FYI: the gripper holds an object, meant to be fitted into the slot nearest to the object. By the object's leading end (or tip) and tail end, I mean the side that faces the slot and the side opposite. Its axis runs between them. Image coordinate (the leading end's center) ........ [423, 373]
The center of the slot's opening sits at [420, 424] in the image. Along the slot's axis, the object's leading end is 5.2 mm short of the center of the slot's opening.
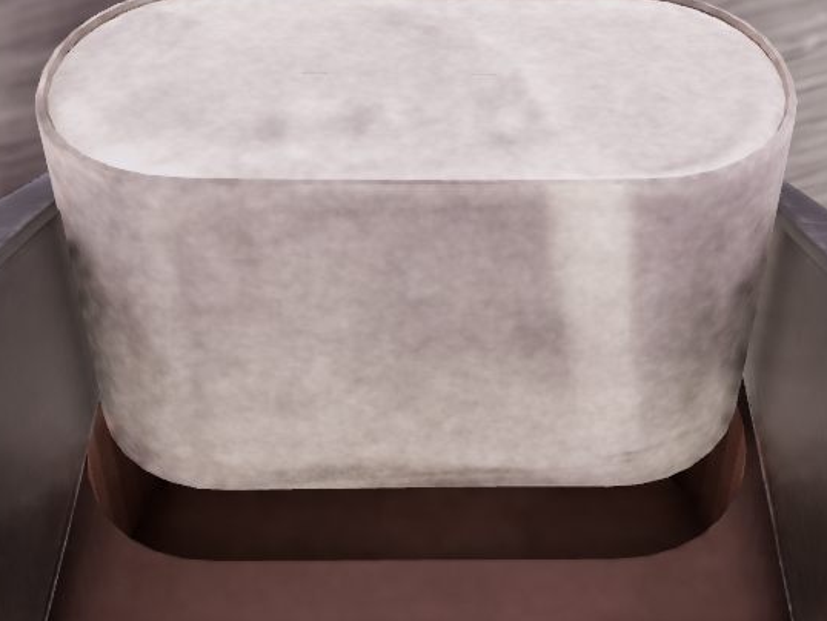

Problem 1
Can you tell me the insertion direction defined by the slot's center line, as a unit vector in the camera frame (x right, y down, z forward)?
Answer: [-0.03, 0.82, 0.56]
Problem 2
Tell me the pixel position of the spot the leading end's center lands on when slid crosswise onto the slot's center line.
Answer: [420, 393]
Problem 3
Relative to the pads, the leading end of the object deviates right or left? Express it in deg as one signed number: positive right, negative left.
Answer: -0.1
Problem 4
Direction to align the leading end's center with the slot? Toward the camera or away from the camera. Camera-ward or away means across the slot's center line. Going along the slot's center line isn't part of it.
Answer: toward
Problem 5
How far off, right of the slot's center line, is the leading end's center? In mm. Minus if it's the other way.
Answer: 0
